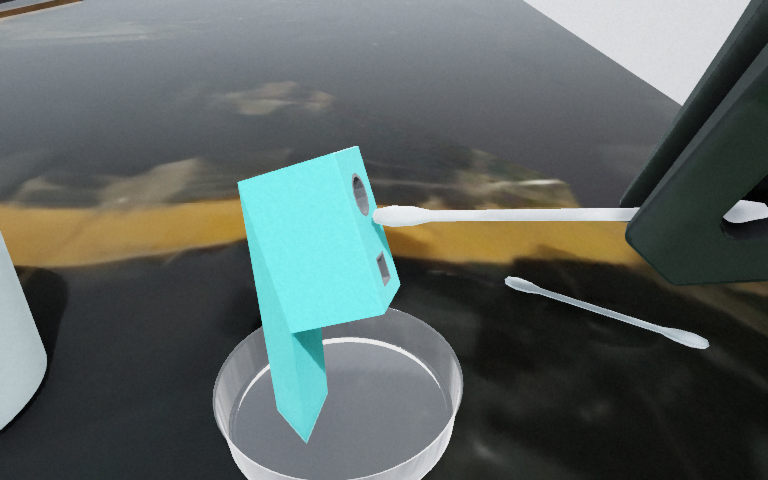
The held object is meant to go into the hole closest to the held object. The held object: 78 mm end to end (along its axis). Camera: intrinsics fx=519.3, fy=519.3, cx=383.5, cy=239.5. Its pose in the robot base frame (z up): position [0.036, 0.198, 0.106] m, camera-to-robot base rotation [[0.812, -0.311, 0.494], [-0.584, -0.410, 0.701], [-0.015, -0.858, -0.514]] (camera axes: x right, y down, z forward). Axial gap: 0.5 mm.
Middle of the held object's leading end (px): (372, 216)
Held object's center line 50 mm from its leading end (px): (593, 214)
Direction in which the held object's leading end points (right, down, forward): [-0.87, -0.01, 0.48]
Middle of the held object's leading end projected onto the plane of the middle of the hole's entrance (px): (370, 216)
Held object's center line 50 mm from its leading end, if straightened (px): (587, 159)
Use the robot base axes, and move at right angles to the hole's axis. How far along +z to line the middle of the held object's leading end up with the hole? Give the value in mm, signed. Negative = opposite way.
+6.1
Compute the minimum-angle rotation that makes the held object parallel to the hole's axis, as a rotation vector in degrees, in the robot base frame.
[-8, 0, 17]
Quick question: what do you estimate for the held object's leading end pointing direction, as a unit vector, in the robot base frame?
[-0.47, 0.86, -0.22]
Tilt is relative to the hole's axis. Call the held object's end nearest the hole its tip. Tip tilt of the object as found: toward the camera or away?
As found, the tip is tilted 14.8° away from the camera.
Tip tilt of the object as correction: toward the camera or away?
As correction, the tip should be tilted 14.8° toward the camera.
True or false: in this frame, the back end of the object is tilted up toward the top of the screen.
False
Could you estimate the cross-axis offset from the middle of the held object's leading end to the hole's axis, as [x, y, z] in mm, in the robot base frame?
[-1.9, 1.1, 6.1]
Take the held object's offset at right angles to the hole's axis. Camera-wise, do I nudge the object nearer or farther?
nearer
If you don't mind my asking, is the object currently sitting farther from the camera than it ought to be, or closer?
farther
